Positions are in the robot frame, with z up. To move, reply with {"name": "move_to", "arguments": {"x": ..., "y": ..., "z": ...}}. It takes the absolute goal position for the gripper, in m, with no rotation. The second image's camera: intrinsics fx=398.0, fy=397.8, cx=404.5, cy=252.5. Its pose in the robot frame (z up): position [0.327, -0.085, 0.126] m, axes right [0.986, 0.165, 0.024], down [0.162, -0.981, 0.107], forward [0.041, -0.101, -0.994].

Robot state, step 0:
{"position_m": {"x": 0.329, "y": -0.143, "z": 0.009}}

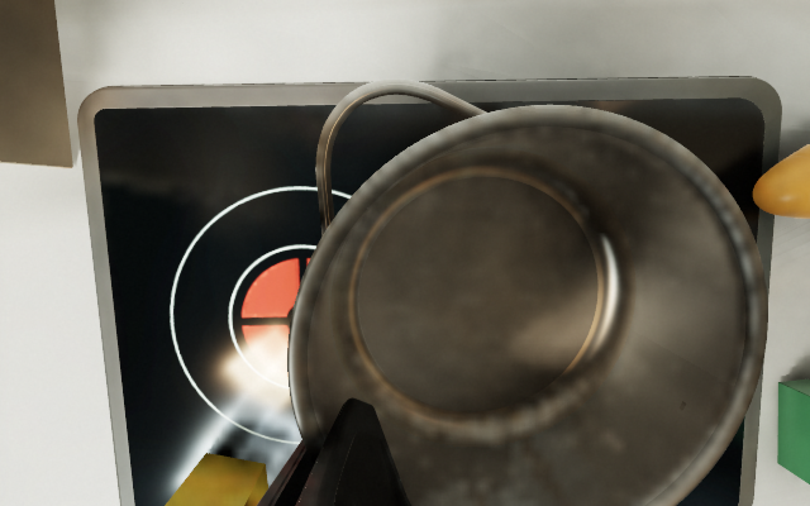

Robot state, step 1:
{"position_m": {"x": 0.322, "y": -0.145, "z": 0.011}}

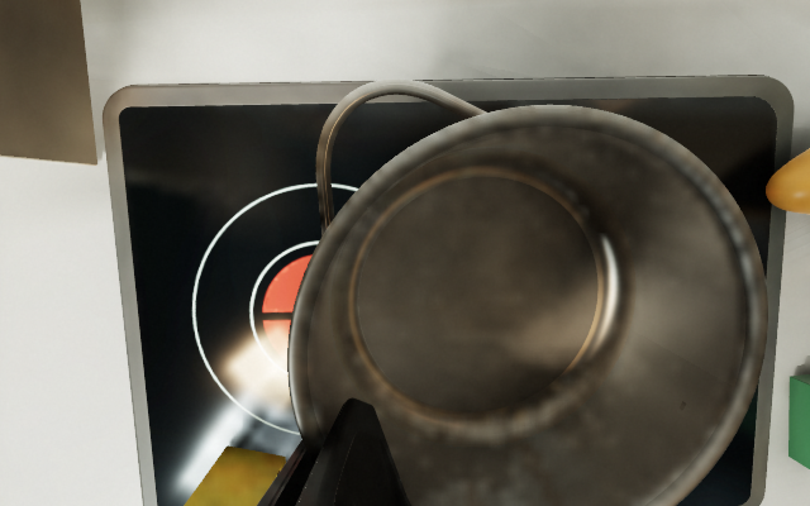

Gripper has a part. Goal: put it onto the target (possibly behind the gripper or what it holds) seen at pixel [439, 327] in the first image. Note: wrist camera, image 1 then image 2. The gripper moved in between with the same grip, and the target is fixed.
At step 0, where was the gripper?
{"x": 0.329, "y": -0.143, "z": 0.009}

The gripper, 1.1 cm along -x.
{"name": "move_to", "arguments": {"x": 0.311, "y": -0.145, "z": 0.011}}
